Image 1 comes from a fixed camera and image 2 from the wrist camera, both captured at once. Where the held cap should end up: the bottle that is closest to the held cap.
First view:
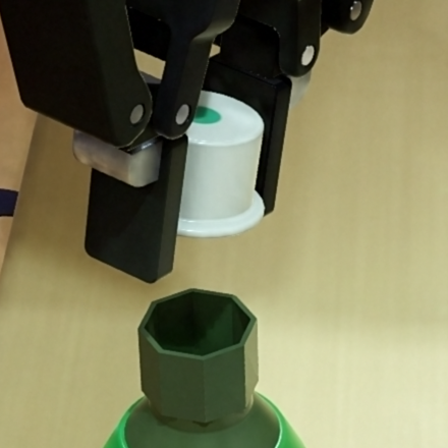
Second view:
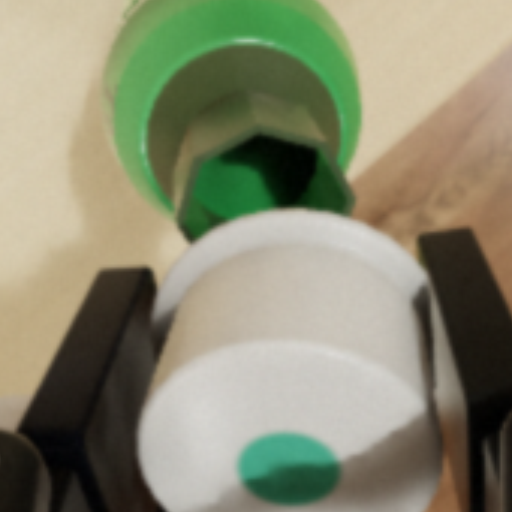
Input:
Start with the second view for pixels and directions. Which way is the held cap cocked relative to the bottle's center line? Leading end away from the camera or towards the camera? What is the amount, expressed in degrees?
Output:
3.7° away

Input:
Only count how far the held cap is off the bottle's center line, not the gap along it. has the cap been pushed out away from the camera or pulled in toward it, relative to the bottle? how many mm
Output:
pushed out away from the camera, 2.1 mm

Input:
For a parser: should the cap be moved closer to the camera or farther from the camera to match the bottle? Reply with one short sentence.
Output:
It should be moved closer to the camera.

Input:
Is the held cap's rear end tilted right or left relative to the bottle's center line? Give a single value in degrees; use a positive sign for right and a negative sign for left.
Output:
-11.9
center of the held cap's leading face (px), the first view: [187, 204]
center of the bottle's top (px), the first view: [197, 323]
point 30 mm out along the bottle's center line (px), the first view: [193, 222]
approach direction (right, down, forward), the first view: [0.02, 0.77, 0.64]
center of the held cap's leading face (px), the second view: [298, 341]
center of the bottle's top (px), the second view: [267, 211]
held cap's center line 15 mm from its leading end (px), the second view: [291, 417]
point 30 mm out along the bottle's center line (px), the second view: [298, 308]
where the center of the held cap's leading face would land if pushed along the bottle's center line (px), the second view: [263, 224]
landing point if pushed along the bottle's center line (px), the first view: [192, 318]

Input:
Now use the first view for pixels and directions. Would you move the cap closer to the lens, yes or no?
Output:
Yes

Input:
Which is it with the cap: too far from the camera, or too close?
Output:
Too far from the camera, 2.1 mm.

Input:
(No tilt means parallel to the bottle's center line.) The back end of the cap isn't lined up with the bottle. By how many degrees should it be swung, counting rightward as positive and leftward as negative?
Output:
-9.2°
